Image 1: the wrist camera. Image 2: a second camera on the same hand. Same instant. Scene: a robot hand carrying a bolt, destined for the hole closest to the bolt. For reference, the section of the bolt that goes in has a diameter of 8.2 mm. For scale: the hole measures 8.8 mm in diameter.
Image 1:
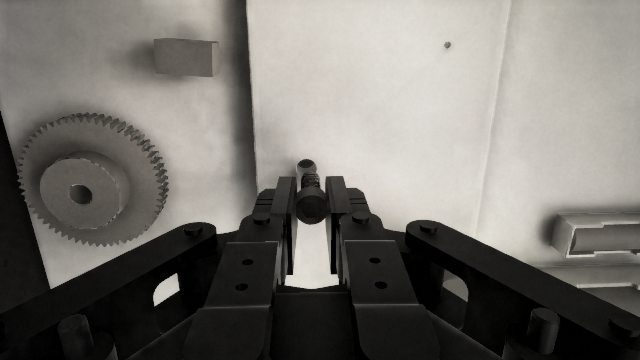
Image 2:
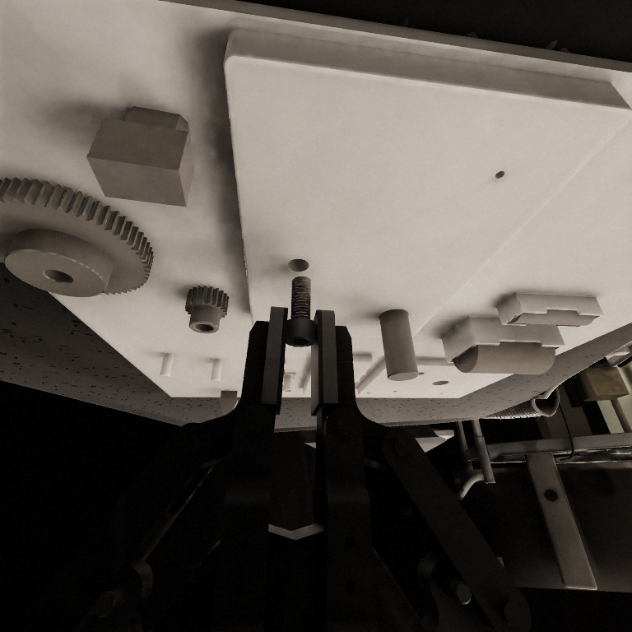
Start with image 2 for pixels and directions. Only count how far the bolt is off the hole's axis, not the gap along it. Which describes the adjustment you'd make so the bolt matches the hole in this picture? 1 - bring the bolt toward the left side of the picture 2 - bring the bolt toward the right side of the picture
1
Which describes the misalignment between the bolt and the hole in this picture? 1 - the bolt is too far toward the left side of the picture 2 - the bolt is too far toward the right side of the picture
2
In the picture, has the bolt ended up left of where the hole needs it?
No
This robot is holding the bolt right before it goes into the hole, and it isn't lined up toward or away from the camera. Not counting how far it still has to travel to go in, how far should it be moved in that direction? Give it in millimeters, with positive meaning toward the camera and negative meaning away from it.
+3 mm
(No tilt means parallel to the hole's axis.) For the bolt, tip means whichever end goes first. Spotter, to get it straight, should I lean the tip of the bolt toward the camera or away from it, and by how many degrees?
Away from the camera, 3°
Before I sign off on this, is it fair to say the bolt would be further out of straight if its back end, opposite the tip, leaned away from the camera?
Yes
